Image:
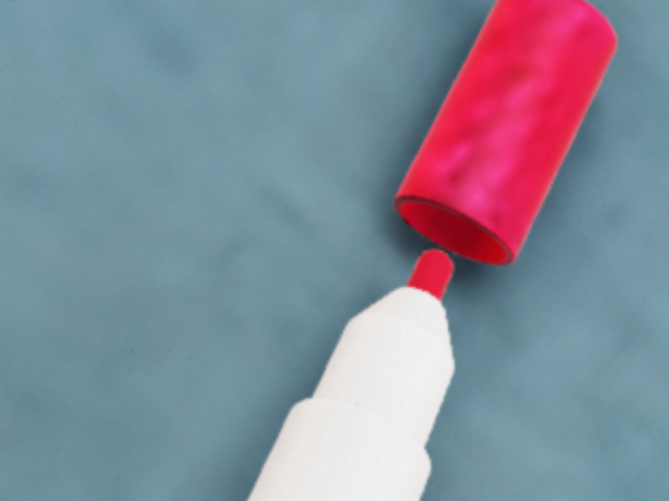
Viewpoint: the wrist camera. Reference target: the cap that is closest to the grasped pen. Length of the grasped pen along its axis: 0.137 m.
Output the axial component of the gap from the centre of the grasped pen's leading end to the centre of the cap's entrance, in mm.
5.0 mm
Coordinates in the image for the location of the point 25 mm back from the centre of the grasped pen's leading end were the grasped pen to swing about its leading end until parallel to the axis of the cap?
[333, 468]
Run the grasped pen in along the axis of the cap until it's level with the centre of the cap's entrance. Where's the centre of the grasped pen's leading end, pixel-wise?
[458, 217]
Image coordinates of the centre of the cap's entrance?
[452, 232]
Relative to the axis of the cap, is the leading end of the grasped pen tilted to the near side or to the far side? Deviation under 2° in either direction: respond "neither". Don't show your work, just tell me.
far side
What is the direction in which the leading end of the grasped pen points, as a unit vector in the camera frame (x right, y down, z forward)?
[0.34, -0.67, 0.66]
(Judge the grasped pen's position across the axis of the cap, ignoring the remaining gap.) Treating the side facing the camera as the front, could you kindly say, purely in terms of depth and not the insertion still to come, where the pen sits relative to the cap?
In front of it
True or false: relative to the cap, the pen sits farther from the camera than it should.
False
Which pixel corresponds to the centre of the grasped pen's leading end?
[439, 255]
